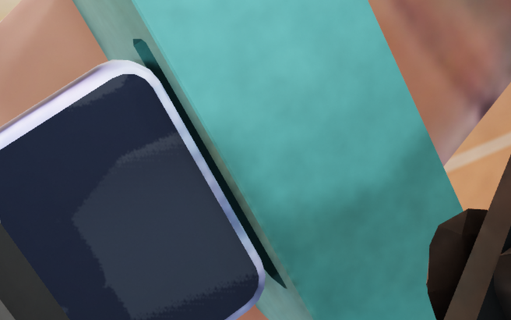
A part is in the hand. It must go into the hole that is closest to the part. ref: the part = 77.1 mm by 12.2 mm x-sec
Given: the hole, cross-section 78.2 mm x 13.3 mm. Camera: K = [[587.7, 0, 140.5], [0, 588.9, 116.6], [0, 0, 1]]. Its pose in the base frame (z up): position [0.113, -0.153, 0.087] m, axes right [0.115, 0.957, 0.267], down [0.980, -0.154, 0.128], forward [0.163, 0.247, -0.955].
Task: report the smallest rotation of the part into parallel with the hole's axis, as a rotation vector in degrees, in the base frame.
[-1, 0, 0]
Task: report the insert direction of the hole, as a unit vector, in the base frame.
[-0.41, 0.91, 0.00]
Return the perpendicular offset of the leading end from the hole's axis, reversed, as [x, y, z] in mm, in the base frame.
[-0.2, -0.1, 0.0]
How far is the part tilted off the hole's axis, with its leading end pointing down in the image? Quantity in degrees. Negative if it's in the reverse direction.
0
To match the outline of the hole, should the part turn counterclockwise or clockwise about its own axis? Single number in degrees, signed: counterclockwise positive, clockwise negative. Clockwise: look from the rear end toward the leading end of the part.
2
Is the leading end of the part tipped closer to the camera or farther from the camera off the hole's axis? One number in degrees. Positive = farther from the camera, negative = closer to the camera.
-1
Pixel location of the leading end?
[207, 171]
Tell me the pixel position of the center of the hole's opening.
[211, 168]
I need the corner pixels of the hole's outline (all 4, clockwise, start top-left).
[129, 38], [143, 38], [289, 292], [265, 272]
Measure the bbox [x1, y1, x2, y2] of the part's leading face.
[139, 60, 272, 276]
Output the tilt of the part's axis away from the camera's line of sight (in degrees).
79°
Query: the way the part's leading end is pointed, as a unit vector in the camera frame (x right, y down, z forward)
[0.83, -0.54, 0.15]
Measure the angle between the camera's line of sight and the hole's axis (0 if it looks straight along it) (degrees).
78°
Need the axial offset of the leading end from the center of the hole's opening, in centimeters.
0.12 cm
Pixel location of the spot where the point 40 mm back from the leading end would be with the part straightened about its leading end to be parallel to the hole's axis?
[78, 261]
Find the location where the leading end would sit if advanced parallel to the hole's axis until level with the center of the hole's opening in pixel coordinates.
[211, 169]
